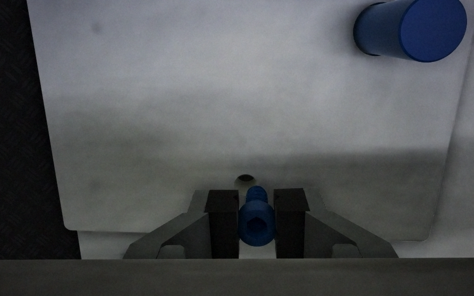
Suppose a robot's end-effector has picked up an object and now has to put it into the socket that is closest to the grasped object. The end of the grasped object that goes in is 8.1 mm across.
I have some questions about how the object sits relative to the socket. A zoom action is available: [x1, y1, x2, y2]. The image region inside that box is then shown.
[210, 160, 310, 260]
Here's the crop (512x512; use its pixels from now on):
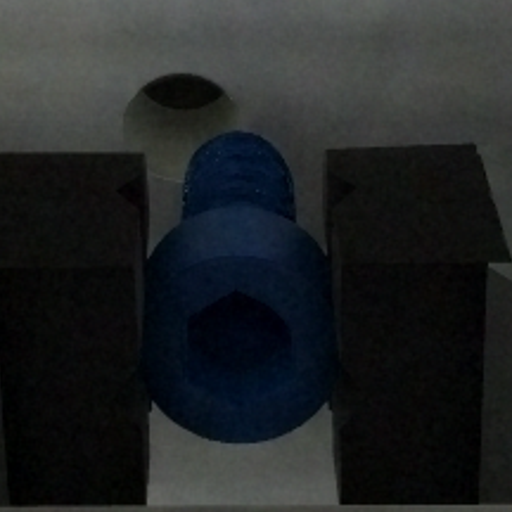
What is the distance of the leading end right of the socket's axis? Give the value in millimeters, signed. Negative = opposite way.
4
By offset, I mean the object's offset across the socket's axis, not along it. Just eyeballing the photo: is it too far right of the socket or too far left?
It's too far right.
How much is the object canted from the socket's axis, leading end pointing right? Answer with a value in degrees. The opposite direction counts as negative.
1
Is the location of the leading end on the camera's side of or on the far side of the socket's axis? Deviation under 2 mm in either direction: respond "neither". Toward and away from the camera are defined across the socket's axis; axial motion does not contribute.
far side
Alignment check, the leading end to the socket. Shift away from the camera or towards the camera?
towards
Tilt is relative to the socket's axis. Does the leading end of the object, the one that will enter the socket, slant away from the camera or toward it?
away
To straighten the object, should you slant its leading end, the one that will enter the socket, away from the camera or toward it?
toward
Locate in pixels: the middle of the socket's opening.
(181, 128)
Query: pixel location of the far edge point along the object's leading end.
(238, 234)
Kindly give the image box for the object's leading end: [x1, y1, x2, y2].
[183, 130, 293, 233]
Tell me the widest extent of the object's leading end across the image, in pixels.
110
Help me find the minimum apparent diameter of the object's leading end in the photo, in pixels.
101
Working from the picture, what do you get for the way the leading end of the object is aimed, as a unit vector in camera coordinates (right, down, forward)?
[0.06, -0.23, 0.97]
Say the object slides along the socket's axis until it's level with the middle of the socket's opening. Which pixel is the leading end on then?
(237, 161)
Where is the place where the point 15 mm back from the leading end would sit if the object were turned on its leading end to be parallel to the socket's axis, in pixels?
(242, 282)
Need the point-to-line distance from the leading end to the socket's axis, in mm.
5
